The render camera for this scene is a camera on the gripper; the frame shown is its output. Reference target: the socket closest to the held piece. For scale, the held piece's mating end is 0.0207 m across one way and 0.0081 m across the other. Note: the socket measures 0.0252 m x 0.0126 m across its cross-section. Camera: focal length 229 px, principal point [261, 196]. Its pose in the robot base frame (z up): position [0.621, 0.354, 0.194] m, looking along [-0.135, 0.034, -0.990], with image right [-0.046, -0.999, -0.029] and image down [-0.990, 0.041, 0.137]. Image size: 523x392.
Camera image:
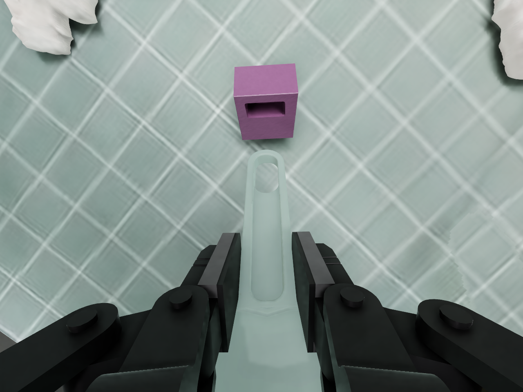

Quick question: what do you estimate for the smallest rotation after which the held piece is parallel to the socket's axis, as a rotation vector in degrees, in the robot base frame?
[1, -10, 1]
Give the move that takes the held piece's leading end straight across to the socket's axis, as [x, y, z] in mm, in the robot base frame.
[1.4, -0.2, 2.3]
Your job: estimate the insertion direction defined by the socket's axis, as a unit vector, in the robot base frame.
[0.85, 0.00, -0.52]
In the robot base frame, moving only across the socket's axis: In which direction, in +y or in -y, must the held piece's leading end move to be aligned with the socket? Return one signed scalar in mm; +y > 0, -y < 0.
0
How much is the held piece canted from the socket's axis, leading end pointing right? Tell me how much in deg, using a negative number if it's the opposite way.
+1
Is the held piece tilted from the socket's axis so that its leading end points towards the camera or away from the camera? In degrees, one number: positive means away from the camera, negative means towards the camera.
+10
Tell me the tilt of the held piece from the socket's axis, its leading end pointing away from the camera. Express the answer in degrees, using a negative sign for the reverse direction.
+10
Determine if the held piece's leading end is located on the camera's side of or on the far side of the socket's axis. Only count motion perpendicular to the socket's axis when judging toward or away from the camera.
far side
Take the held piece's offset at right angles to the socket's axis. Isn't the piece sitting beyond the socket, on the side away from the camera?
Yes
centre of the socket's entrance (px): [265, 110]
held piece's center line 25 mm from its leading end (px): [266, 188]
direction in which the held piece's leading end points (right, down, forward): [0.01, -0.83, 0.56]
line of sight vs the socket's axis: 46°
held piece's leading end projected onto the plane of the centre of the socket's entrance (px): [265, 113]
